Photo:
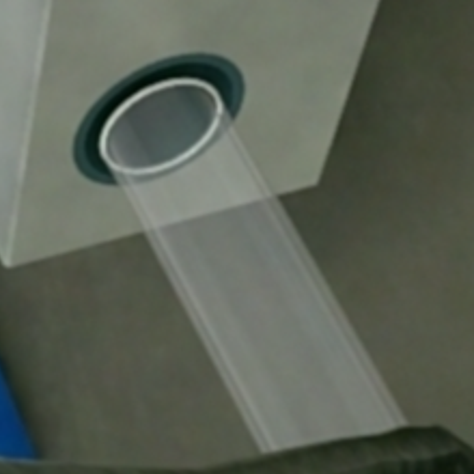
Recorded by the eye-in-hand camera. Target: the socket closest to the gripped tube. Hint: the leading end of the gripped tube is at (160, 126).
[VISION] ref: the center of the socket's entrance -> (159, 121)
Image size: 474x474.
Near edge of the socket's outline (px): (135, 80)
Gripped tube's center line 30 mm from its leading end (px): (300, 377)
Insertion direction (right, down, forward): [-0.44, -0.73, 0.52]
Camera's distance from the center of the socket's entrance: 17.8 cm
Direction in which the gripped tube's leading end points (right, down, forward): [-0.41, -0.72, 0.56]
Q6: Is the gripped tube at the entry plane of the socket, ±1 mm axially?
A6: Yes
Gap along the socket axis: 1 mm
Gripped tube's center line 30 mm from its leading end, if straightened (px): (310, 379)
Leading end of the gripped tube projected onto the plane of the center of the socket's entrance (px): (157, 119)
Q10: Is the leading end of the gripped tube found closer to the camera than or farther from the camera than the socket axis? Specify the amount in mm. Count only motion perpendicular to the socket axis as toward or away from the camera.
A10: 0 mm
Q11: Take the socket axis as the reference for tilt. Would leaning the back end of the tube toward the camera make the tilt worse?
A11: Yes
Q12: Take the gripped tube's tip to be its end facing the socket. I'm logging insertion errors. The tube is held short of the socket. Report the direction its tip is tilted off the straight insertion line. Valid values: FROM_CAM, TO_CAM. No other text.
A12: FROM_CAM
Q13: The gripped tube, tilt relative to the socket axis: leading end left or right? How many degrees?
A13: Right, 1°
